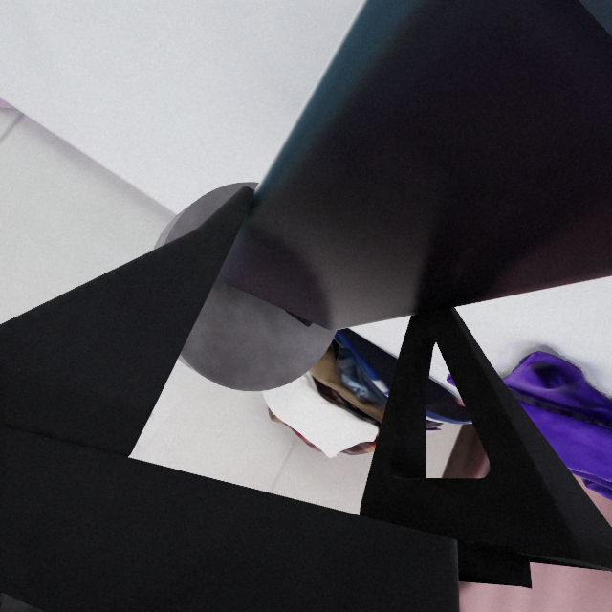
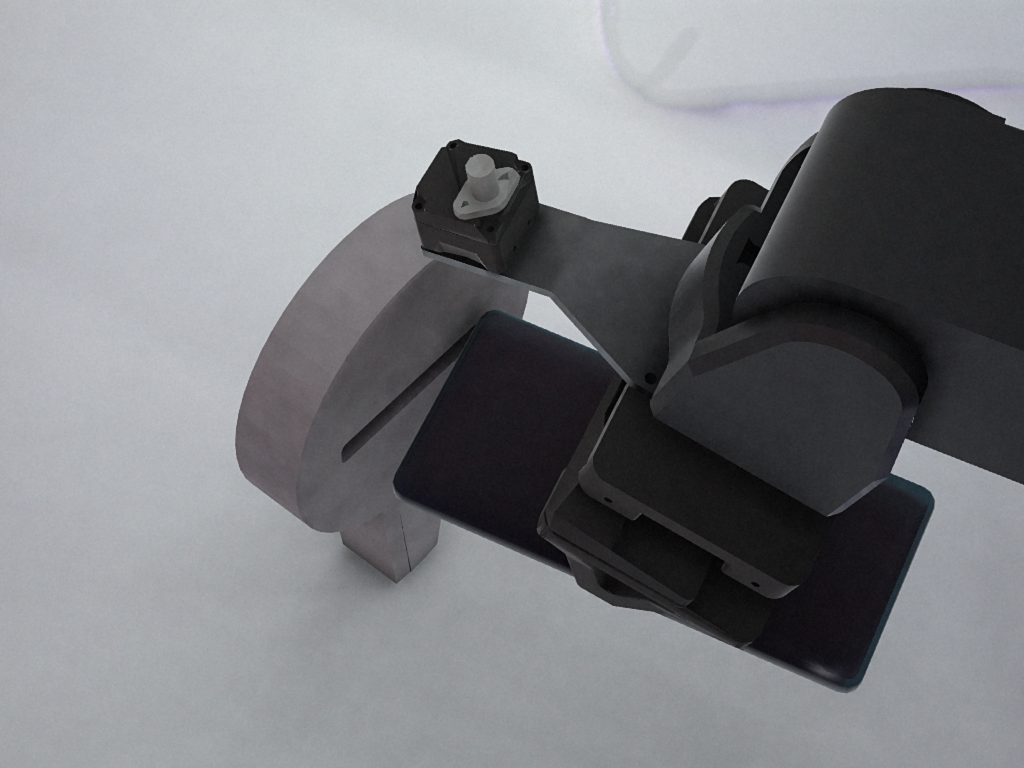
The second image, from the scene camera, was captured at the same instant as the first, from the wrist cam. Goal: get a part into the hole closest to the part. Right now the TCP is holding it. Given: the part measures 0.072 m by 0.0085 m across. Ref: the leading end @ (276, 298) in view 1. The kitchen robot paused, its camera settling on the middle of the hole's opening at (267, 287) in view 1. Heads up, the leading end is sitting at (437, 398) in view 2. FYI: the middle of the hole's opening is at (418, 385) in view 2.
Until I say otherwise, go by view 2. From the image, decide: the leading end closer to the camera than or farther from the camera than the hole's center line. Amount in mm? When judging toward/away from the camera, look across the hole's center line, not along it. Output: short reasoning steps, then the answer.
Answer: View 2: leading end at (437, 398), hole at (418, 385)
View 1: leading end at (276, 298), hole at (267, 287)
Let g be the gap along the axis, d the offset away from view 2's camera, and s the offset downward in view 2
s ≈ 0.0 mm
In view 2 it looks 7.2 mm out along the axis: 0.92 g + 0.38 d = 7.2
In view 1 it looks 5.8 mm across the axis (down is positive): -0.99 d + 0.11 s = 5.8
Solving: g = 10.2 mm, d = -5.9 mm
Answer: 5.9 mm closer
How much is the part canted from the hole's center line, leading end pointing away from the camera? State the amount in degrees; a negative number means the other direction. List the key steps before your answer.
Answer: If it were straight, the part would be seen about 68° from end-on
It's seen about 78° from end-on
Its tail end leans 78 - 68 = 10° farther from the camera, so its leading end points closer to the camera
Answer: -10
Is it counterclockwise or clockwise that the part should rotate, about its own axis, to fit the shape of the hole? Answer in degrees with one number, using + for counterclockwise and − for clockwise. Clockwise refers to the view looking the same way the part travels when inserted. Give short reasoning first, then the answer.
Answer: Across its leading end, its midline runs from (389, 486) to (484, 313)
Matched to the hole, that would run from (389, 480) to (483, 320)
So it's rolled about 7° counterclockwise
Answer: -7
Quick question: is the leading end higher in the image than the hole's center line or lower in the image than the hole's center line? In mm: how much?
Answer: 0.0 mm
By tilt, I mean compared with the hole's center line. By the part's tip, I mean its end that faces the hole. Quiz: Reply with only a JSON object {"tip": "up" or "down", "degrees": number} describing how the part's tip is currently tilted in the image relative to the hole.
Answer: {"tip": "down", "degrees": 12}
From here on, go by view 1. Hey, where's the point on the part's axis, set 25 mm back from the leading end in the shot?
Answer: (293, 289)
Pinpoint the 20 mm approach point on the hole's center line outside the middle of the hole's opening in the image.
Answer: (286, 287)
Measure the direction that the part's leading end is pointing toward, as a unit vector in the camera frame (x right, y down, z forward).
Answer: [-0.40, 0.16, 0.91]
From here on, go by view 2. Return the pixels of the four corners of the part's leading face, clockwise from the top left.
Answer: (484, 307), (483, 319), (389, 492), (389, 481)
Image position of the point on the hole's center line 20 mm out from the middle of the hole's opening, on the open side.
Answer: (467, 419)
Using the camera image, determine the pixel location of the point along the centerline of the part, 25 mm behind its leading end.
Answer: (510, 429)
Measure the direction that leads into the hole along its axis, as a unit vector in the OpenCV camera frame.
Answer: [-0.77, -0.53, 0.35]
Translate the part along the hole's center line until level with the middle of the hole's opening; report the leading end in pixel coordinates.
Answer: (413, 381)
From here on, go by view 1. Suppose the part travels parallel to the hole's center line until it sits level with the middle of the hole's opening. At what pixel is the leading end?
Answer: (266, 298)
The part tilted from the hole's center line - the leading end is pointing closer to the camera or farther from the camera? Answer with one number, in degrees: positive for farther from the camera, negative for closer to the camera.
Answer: 11
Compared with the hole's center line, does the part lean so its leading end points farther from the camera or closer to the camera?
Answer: Farther
